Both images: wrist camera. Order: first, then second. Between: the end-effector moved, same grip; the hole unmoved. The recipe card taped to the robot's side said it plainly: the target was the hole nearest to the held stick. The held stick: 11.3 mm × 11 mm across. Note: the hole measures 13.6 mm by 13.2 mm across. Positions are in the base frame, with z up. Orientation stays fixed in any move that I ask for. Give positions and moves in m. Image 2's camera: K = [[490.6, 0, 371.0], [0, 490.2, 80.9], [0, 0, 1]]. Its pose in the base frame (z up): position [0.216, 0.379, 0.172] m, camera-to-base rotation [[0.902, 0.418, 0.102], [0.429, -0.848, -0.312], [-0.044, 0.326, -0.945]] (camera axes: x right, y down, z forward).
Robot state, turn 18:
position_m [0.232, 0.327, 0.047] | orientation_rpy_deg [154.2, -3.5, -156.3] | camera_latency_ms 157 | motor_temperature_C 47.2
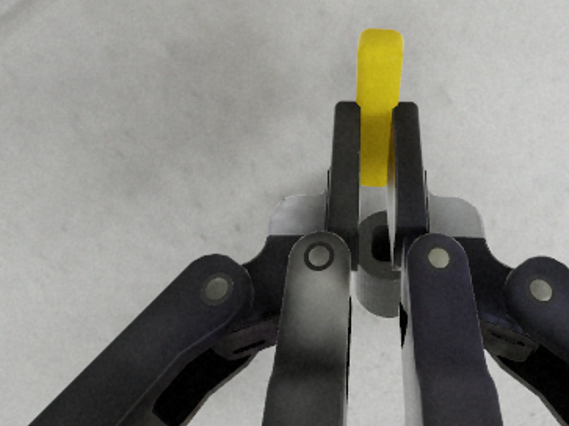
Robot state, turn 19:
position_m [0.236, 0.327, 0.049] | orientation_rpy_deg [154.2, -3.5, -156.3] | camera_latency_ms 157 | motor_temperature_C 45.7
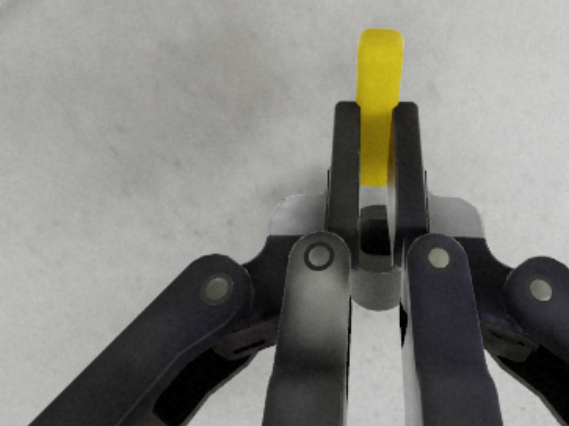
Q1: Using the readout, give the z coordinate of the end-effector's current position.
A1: 0.049

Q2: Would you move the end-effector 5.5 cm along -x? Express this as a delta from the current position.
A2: [-0.055, 0.000, 0.000]

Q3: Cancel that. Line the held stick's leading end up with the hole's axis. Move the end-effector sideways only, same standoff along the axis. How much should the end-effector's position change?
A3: [0.003, 0.000, 0.003]

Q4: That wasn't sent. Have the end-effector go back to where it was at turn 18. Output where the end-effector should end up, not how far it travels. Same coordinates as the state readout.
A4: [0.232, 0.327, 0.047]
